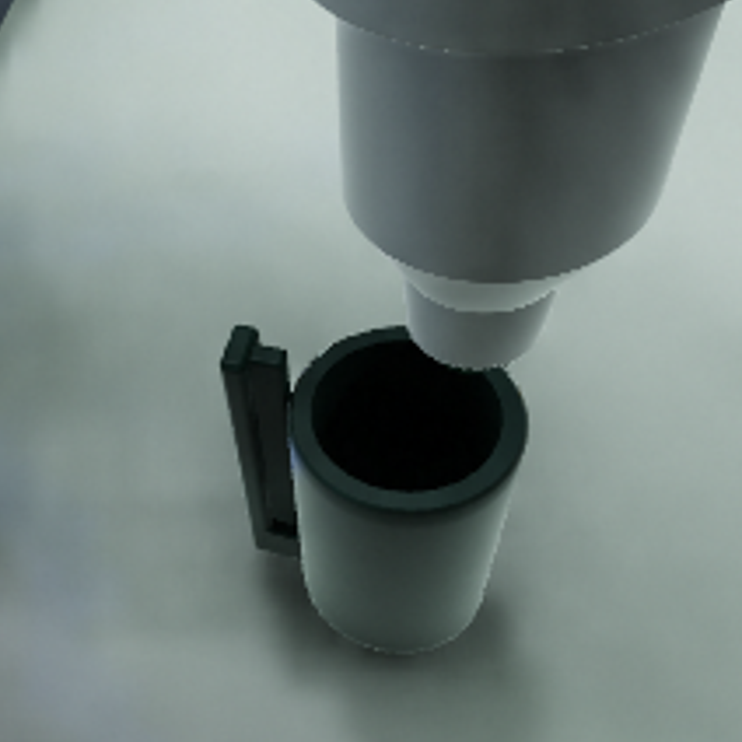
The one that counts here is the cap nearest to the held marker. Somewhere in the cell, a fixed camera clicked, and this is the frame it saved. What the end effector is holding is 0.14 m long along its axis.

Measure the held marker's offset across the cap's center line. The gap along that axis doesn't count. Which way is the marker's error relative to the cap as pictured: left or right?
Right
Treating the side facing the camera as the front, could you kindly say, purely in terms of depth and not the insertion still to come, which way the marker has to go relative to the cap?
Toward the back
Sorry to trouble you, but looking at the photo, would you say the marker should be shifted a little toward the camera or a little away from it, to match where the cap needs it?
away
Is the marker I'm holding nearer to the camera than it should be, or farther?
It's nearer than it should be.
